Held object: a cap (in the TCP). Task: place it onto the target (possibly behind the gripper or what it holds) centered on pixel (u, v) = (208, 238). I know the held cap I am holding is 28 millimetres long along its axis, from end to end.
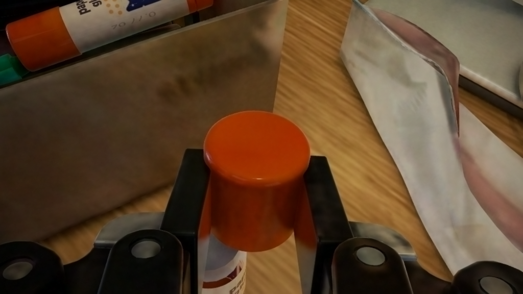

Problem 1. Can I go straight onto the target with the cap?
Not yet. Tilt the cap's upper end 2.3° to the left and 10.3° toward the viewer, pivoting on its bottom. Move the cap 13.3 mm to the left and 1.5 mm away from the viewer. Then slide it straight on.
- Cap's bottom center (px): (251, 212)
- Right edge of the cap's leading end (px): (297, 211)
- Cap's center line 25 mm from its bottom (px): (257, 150)
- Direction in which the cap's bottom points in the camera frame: [-0.08, 0.71, 0.70]
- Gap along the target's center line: 20.1 mm
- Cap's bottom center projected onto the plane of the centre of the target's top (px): (249, 240)
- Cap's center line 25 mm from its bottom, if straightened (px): (254, 165)
